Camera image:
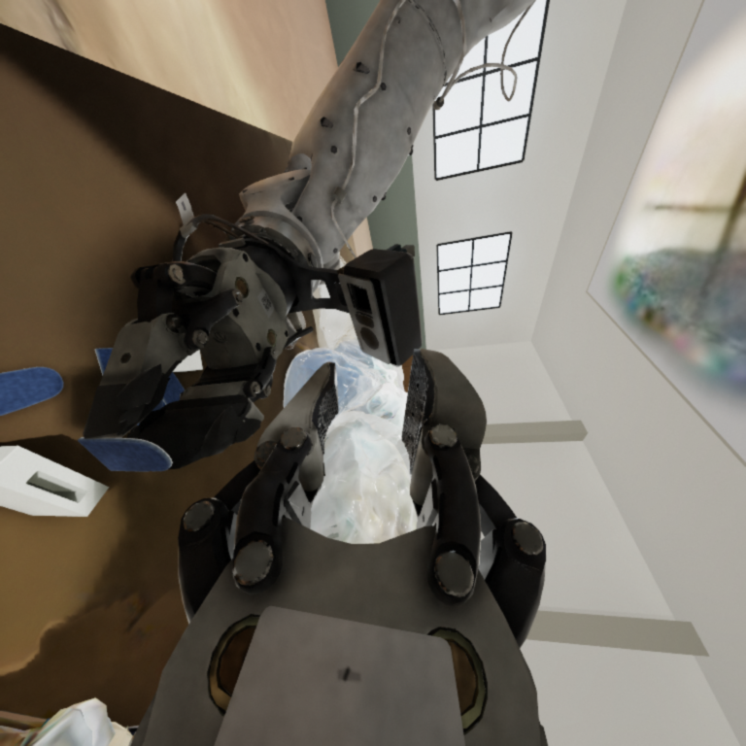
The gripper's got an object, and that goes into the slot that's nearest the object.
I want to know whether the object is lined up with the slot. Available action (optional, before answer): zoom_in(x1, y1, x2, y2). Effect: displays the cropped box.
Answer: zoom_in(0, 350, 270, 620)
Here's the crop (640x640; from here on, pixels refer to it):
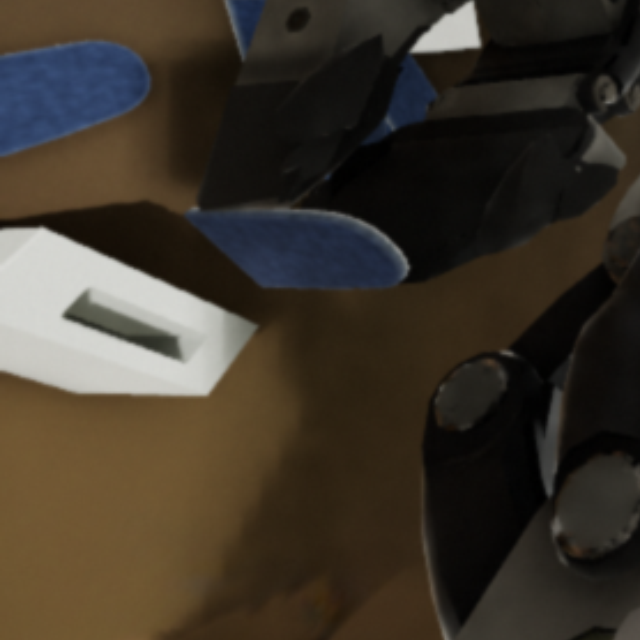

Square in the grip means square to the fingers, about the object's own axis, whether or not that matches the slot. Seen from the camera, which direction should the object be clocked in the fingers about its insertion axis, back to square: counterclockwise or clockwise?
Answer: counterclockwise

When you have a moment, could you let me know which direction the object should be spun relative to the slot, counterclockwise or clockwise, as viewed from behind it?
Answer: Counterclockwise

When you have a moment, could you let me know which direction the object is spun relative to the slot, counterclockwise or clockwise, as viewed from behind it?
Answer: Clockwise

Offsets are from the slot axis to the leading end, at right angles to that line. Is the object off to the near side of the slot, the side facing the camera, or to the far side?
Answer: near

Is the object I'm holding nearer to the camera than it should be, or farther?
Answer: It's nearer than it should be.
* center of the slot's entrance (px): (140, 326)
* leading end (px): (227, 248)
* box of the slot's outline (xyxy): [59, 285, 208, 364]
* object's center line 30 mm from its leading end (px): (361, 251)
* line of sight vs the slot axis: 31.1°
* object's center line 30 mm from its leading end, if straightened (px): (367, 244)
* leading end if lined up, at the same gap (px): (251, 326)
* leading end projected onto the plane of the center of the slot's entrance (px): (115, 252)
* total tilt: 2.6°
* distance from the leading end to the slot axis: 15.2 mm
